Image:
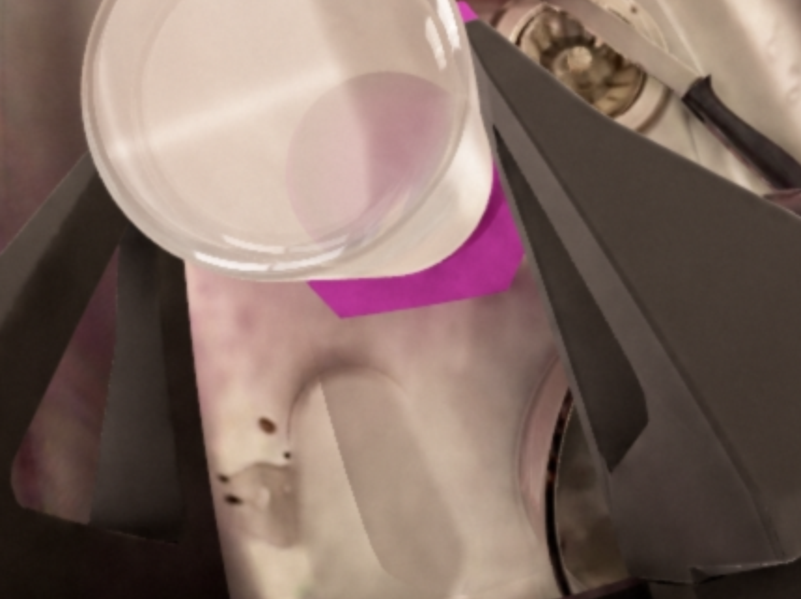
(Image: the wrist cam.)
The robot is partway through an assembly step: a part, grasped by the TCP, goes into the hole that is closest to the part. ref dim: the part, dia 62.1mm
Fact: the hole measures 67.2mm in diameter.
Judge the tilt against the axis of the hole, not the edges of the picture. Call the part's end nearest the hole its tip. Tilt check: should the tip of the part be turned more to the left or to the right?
left

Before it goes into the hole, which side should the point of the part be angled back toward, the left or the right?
It should be angled back toward the left.

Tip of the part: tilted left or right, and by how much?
Right by 5°

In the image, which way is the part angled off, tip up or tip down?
Tip down

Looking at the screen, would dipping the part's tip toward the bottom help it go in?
No

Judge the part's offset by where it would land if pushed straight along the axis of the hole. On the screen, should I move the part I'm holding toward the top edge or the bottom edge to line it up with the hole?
bottom

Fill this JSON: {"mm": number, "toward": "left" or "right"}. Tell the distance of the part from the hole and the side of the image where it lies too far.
{"mm": 5, "toward": "left"}
